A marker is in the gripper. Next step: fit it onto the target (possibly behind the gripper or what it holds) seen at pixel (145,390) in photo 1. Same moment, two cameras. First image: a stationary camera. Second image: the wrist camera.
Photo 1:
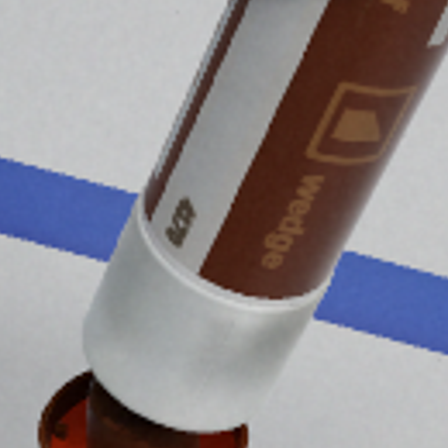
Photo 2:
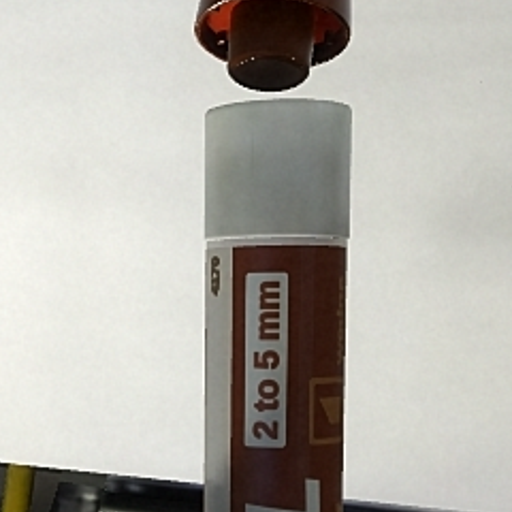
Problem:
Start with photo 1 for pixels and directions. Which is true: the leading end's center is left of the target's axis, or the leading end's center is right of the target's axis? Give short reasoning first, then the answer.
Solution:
Leading end at (176, 358), target at (145, 390)
Gap along the axis ≈ 3.2 mm
Pushed straight on, it lands at (176, 384)
Its miss has a component of 30.8 px right
Scale that way ≈ 11.26 px/mm
Offset = 30.8 / 11.26 = 2.7 mm
So: right
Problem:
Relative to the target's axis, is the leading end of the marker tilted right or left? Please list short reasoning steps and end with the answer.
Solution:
Leading end at (176, 358)
30 mm back along its center line: (296, 112)
If it were straight, that would be at (185, 93)
The difference has a component of 111.4 px right
At about 12.42 px/mm, that's 111.4 / 12.42 = 9.0 mm
Its tail end leans asin(9.0 / 30) = 17° that way, so its leading end points left
So: left
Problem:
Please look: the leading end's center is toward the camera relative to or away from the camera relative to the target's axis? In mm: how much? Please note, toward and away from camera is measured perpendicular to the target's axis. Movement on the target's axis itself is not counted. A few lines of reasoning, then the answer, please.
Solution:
Photo 1: leading end at (176, 358), target at (145, 390)
Photo 2: leading end at (277, 110), target at (267, 76)
Let g be the gap along the axis, d the offset away from photo 1's camera, and s the offset to the right in photo 1
s ≈ 2.7 mm
In photo 1 it looks 2.9 mm out along the axis: 0.7 g + 0.71 d - 0.01 s = 2.9
In photo 2 it looks 3.9 mm out along the axis: 0.89 g - 0.14 d + 0.43 s = 3.9
Solving: g = 3.2 mm, d = 0.9 mm
So: away, 0.9 mm
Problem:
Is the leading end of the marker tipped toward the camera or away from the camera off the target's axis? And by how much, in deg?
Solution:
0°
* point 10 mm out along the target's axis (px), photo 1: (146, 309)
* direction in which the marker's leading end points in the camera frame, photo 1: [-0.41, 0.66, 0.63]
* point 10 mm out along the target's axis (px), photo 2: (259, 153)
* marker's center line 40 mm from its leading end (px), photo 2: (273, 434)
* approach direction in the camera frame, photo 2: [0.13, -0.98, 0.17]
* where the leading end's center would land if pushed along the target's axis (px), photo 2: (280, 85)
